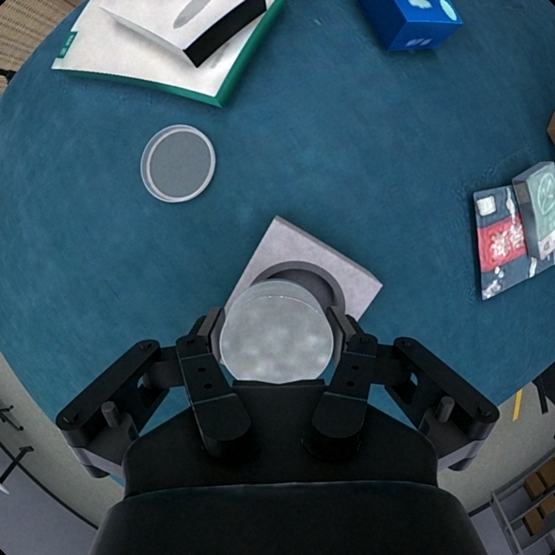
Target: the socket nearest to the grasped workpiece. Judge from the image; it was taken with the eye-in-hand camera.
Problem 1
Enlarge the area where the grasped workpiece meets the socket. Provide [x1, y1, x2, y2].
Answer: [140, 210, 350, 420]
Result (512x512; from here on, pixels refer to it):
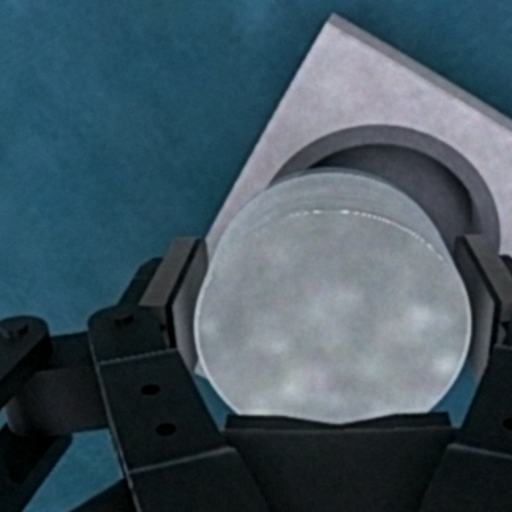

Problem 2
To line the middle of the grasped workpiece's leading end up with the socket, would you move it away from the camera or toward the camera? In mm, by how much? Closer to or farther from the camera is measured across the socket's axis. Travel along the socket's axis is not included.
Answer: 0.4 mm toward

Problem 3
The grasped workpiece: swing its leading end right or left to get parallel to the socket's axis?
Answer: Right

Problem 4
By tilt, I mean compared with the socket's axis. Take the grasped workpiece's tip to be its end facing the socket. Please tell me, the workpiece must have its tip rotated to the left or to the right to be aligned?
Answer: To the right.

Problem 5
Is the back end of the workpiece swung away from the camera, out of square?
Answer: No

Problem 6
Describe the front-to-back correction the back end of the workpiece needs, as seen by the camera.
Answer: Leaning away from the camera

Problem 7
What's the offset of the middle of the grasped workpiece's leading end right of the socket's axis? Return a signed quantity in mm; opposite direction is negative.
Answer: -11.8

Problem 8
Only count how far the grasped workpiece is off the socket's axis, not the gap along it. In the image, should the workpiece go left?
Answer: No

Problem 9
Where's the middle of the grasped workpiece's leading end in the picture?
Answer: (330, 277)

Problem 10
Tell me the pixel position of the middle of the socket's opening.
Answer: (377, 246)

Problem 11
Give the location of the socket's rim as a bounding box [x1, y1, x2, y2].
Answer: [271, 143, 482, 336]

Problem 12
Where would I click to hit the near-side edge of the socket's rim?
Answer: (382, 143)

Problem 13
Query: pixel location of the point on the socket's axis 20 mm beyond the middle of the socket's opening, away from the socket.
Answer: (378, 279)

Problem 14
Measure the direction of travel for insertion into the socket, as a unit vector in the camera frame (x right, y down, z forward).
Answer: [0.04, -0.29, 0.95]

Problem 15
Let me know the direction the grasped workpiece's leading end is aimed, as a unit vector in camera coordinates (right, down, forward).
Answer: [-0.03, -0.26, 0.97]

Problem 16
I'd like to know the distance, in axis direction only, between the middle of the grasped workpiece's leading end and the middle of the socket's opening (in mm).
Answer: 18.8

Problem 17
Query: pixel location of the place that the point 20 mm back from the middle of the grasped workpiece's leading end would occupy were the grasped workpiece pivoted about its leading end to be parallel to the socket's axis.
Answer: (326, 318)

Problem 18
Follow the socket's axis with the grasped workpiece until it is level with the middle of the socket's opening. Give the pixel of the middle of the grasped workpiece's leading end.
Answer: (334, 246)
